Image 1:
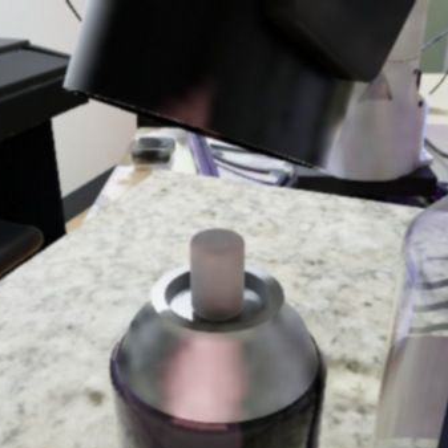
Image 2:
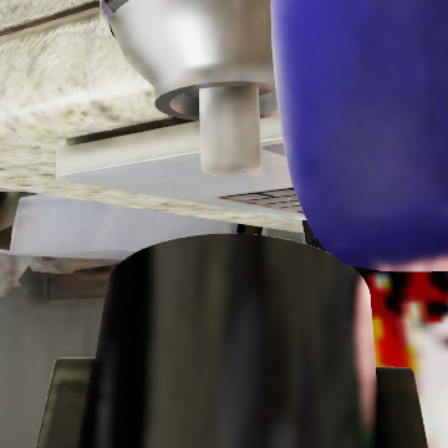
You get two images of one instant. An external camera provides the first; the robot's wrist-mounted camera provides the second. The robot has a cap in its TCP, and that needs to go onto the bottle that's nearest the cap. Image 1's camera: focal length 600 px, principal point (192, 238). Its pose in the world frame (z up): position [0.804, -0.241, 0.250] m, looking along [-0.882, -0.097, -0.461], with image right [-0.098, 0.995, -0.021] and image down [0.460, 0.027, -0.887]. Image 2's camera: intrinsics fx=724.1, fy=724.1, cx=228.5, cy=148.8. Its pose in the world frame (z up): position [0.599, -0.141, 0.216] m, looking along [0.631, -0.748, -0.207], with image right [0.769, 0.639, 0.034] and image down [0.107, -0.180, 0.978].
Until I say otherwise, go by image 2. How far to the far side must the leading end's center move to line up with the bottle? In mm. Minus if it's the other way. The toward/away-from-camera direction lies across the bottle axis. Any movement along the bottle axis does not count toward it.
-5.3
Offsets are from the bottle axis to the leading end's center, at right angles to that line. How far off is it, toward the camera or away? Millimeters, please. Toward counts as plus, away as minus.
-5.3 mm
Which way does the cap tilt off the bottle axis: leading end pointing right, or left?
right
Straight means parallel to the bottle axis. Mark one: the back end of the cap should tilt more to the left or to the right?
right
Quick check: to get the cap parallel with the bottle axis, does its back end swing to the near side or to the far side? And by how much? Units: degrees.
26° to the far side
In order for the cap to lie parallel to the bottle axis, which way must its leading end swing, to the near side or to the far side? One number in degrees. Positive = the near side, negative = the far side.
26
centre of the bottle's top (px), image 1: (217, 238)
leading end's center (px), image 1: (195, 131)
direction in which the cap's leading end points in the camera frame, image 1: [-0.31, 0.94, 0.15]
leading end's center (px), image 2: (237, 300)
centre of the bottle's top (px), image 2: (231, 171)
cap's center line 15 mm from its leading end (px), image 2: (235, 374)
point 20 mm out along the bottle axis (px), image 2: (235, 274)
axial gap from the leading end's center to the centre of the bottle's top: 24.9 mm
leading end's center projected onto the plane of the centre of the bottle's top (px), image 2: (233, 176)
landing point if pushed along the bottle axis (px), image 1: (197, 245)
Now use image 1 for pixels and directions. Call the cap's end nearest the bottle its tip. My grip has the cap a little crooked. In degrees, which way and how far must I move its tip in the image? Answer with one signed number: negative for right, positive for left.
-19°
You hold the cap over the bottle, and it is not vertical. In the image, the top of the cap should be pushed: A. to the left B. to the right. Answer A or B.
A
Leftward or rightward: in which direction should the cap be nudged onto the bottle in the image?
Rightward
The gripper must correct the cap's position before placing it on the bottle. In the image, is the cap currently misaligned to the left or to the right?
To the left
